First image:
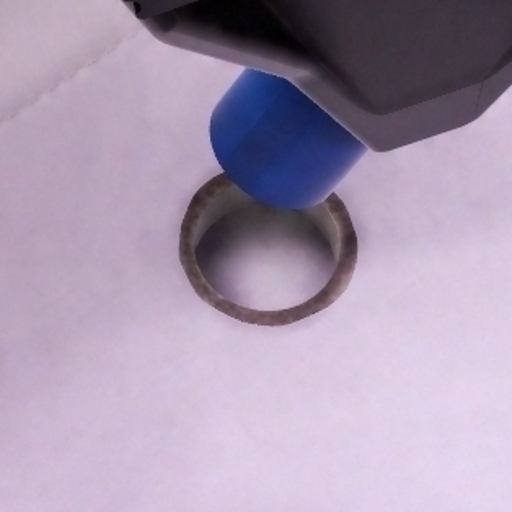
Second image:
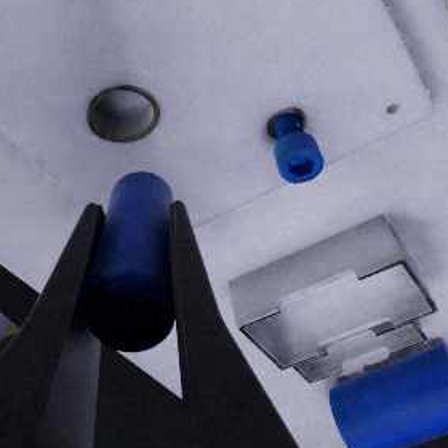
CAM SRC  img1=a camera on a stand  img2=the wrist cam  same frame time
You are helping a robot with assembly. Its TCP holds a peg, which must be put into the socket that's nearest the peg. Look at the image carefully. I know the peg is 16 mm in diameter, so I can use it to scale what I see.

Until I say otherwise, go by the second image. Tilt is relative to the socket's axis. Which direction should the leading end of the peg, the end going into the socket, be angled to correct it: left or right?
left

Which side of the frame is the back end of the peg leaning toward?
Left

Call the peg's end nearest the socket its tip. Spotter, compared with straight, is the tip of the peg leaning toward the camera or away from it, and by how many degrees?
Away from the camera, 24°

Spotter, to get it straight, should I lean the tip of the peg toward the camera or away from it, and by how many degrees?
Toward the camera, 24°

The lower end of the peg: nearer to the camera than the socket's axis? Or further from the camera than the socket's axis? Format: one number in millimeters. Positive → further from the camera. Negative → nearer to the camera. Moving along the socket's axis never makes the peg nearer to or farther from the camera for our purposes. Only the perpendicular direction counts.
1.0

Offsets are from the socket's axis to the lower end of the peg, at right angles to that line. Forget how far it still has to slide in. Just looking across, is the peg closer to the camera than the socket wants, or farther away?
farther away

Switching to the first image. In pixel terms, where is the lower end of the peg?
(273, 148)

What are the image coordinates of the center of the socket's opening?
(267, 243)

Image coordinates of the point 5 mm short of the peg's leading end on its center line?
(293, 125)

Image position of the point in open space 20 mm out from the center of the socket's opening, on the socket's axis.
(274, 170)

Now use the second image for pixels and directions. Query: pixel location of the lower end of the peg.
(141, 201)

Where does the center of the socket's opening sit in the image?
(123, 115)

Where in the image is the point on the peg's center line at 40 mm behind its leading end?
(132, 286)

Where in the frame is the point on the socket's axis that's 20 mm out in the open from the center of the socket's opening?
(125, 162)

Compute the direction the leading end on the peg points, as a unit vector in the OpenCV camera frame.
[0.03, -0.23, 0.97]

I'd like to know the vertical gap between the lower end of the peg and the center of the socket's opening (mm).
33.2 mm

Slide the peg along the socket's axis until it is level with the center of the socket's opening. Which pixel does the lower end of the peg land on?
(136, 117)

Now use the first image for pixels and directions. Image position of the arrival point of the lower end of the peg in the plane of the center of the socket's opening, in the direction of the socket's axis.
(262, 272)

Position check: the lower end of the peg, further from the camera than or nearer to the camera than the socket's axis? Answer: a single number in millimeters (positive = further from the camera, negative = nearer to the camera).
-3.9

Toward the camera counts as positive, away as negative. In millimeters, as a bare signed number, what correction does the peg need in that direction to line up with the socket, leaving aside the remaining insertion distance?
-3.9
